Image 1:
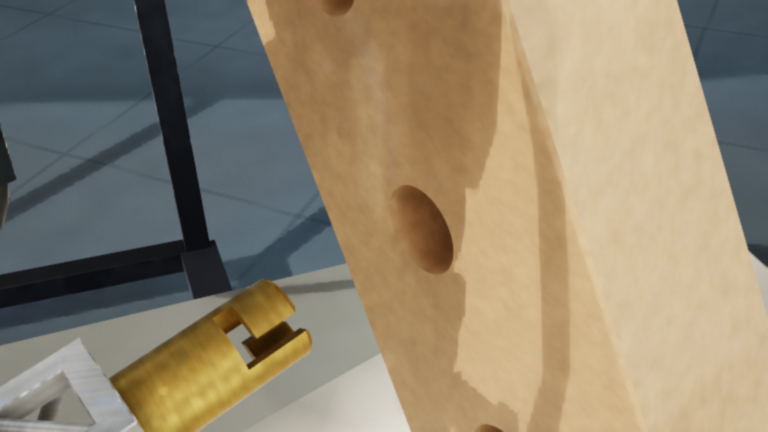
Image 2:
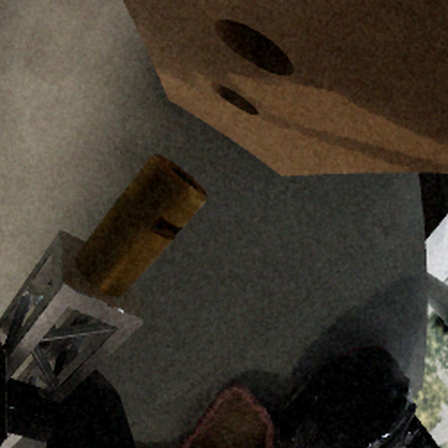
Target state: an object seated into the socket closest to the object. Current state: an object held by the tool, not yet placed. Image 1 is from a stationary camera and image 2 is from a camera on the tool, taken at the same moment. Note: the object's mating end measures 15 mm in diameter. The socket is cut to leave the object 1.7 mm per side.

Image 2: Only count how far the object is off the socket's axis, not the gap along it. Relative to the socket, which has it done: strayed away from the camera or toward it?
away

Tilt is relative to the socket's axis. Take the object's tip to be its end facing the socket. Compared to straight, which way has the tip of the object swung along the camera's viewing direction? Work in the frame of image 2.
Toward the camera

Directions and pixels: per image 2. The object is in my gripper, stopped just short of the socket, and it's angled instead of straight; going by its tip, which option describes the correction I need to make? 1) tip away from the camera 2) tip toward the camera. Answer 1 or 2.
1

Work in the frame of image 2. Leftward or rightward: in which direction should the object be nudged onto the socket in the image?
Leftward

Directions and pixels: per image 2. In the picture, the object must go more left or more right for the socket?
More left

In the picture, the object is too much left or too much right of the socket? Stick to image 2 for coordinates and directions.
Too much right

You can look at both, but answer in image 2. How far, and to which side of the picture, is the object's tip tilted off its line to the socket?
6° to the right

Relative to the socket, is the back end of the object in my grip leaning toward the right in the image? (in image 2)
No
